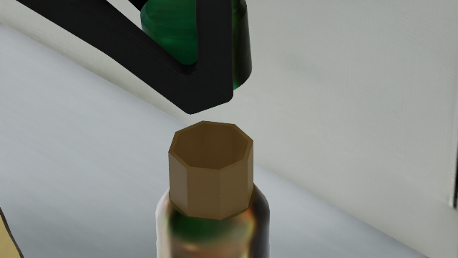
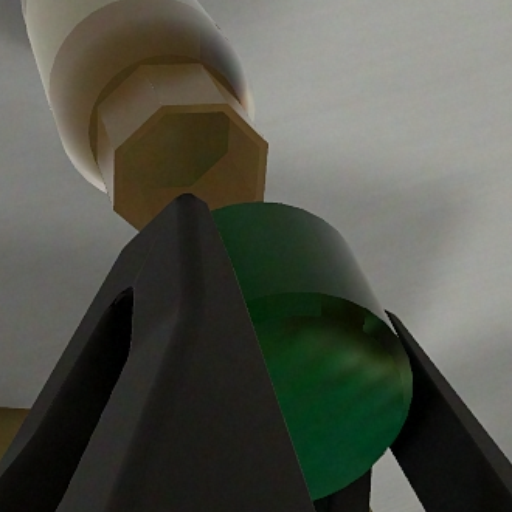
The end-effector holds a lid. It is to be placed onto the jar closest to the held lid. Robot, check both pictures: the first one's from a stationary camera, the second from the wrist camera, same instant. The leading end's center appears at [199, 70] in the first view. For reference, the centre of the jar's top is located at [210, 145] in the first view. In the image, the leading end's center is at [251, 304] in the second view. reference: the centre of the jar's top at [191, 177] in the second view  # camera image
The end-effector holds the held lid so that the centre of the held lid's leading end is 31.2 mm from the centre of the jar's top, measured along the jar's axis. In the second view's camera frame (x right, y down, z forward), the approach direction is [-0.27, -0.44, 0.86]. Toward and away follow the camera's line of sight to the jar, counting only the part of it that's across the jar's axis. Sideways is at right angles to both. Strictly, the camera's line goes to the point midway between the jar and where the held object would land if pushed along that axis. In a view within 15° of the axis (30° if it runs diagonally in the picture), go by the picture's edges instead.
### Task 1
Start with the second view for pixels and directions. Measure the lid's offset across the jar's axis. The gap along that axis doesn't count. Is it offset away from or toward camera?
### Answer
Away
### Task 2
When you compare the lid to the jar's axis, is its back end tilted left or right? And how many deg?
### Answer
Left, 4.7°
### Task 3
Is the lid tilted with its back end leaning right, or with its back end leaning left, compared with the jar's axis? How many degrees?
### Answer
Left, 4.7°
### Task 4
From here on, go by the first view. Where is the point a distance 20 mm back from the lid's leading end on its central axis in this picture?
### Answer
[194, 12]
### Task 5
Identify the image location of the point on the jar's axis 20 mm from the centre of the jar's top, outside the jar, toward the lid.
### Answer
[209, 93]
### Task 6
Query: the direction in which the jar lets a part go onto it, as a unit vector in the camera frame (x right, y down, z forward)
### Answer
[0.02, 0.79, 0.61]
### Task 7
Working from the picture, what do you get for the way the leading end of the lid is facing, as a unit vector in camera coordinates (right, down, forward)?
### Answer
[0.08, 0.83, 0.55]
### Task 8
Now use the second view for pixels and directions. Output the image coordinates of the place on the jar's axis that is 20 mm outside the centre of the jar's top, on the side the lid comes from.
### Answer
[221, 238]
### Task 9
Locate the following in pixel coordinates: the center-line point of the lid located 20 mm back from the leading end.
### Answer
[282, 398]
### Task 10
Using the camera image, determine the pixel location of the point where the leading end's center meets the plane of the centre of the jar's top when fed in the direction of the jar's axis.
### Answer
[201, 200]
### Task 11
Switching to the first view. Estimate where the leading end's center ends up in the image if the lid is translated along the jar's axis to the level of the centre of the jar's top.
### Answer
[202, 153]
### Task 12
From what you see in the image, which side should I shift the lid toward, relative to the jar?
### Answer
The right
